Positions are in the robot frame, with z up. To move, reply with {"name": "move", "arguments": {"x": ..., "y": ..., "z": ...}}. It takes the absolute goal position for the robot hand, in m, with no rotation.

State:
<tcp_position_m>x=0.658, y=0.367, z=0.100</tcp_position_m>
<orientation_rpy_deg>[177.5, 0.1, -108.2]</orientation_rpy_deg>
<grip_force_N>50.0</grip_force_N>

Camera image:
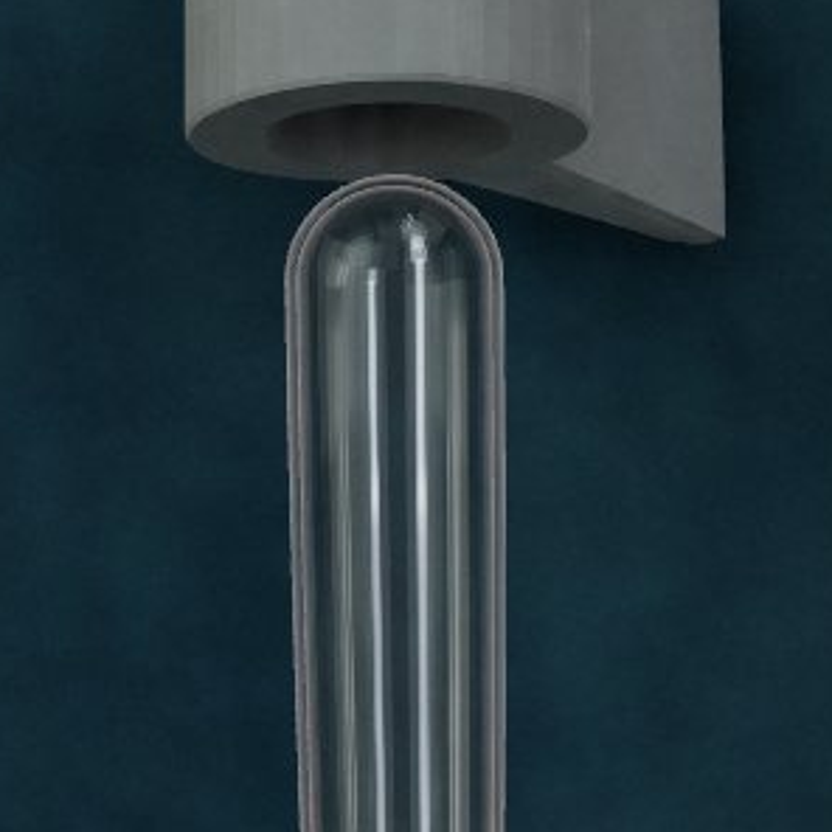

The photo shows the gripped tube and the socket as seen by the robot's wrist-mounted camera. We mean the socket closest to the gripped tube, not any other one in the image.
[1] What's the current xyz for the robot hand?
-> x=0.658, y=0.367, z=0.100
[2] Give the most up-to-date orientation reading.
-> [177.5, 0.1, -108.2]
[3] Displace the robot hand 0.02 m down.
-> {"name": "move", "arguments": {"x": 0.658, "y": 0.367, "z": 0.080}}
